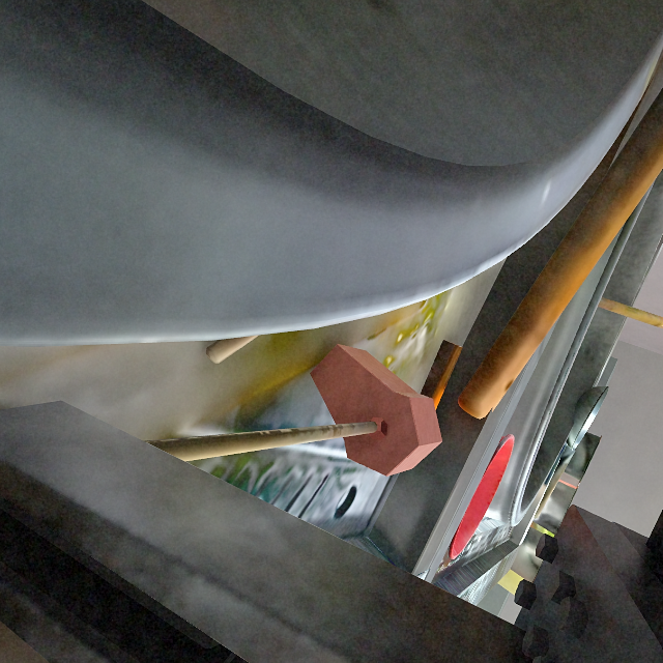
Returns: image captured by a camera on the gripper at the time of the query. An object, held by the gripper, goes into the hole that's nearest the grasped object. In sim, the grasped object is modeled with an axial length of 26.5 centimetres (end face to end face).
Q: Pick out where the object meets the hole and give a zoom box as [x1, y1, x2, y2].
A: [300, 380, 410, 490]
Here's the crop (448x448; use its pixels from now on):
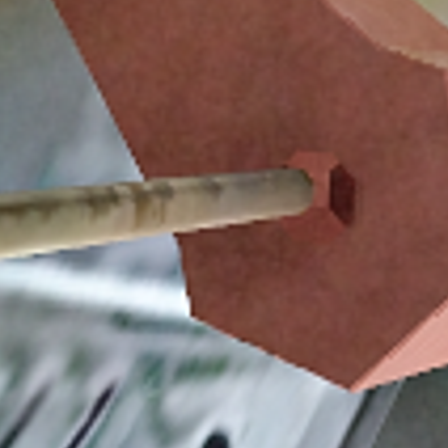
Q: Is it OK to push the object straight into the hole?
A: Yes. It's lined up and straight, so push it straight in.
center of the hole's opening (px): (313, 197)
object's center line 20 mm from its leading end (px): (205, 201)
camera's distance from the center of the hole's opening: 20.5 cm
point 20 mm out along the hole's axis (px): (223, 204)
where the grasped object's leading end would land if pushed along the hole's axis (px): (300, 189)
